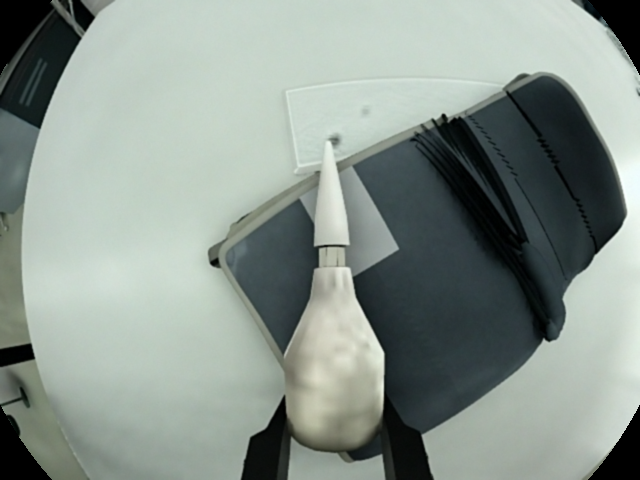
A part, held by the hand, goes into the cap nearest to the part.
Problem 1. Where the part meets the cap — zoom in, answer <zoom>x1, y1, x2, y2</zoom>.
<zoom>260, 230, 390, 360</zoom>
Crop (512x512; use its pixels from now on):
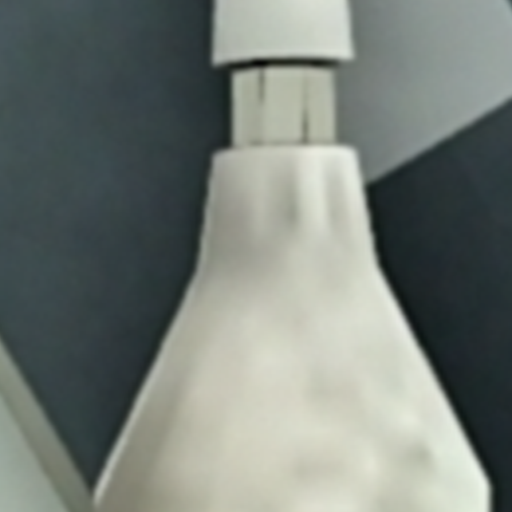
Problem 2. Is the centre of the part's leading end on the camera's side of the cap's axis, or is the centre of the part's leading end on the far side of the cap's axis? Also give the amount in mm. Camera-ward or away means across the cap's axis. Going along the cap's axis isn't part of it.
Unclear from this view: probably between 12.0 mm to the camera's side and 11.0 mm to the far side. I'd look again from closer, or from another side.
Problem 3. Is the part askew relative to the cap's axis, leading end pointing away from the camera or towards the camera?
Away
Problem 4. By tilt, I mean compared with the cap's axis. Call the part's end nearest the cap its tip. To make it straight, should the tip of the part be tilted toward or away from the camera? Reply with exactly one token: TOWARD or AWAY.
TOWARD
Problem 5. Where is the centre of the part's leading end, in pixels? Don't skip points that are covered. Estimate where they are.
(282, 76)
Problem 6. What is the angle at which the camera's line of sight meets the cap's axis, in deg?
85
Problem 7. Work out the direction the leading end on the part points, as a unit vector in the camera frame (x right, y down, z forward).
[-0.02, -0.97, 0.24]
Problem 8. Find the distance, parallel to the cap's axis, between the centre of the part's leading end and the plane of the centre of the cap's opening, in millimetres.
1.4 mm
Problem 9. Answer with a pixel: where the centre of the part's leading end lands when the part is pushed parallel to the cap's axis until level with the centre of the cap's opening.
(282, 63)
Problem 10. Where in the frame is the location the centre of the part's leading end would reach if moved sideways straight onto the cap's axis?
(283, 76)
